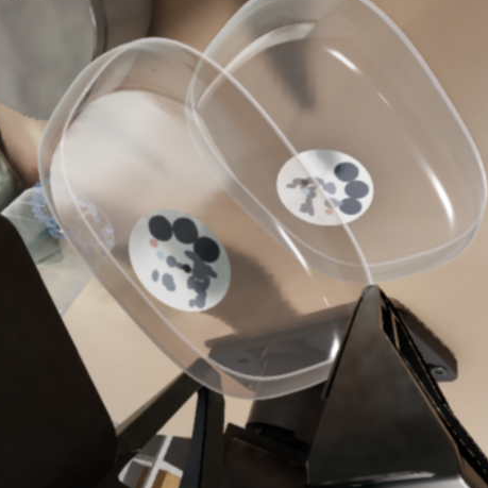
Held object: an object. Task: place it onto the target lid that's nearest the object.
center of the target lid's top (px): (322, 191)
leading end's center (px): (205, 236)
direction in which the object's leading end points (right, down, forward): [0.37, -0.42, 0.83]
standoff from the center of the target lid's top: 34.0 mm
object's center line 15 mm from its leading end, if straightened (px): (189, 266)
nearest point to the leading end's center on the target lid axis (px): (304, 252)
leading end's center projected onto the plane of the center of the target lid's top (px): (234, 183)
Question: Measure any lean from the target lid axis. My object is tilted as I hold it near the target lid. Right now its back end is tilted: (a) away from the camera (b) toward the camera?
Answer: b
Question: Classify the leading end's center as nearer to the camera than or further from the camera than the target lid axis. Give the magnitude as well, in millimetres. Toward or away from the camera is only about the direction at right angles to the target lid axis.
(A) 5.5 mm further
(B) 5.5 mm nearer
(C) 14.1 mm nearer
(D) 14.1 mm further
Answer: D
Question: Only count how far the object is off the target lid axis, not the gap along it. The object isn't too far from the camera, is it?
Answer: Yes, it is.
